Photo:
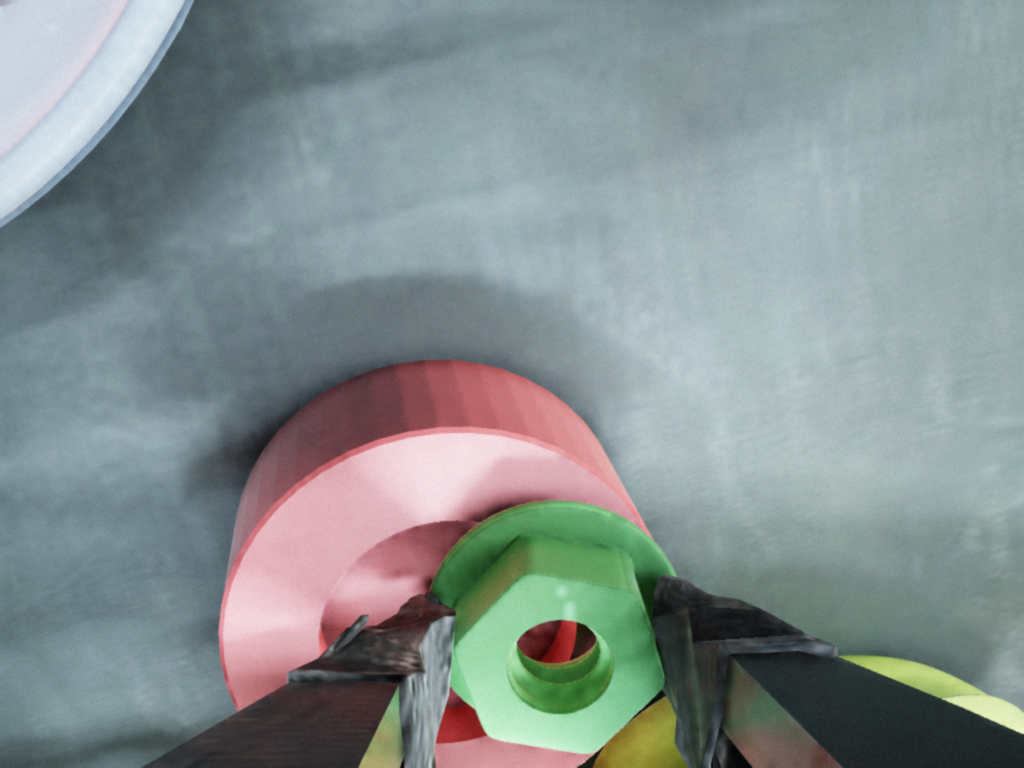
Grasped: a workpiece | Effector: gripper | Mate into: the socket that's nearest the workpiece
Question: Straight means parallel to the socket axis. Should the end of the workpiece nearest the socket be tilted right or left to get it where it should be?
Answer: left

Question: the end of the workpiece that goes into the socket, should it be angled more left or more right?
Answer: left

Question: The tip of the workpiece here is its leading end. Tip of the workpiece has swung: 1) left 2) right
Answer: 2

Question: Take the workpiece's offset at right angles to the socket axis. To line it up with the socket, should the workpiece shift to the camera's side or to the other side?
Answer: the other side

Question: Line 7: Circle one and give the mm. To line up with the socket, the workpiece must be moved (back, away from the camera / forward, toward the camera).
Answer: Back, away from the camera, 2.0 mm

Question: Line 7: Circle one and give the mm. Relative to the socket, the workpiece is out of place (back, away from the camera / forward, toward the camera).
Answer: Forward, toward the camera, 2.0 mm

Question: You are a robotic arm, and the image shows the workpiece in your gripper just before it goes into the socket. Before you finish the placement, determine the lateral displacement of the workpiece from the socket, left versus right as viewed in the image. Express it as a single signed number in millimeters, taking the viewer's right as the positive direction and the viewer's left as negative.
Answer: +14.5 mm

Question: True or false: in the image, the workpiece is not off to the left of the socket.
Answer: True

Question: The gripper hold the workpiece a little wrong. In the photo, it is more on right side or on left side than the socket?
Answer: Right side

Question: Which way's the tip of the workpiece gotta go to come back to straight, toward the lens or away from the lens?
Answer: Toward

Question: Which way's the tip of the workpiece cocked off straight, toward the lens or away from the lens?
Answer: Away
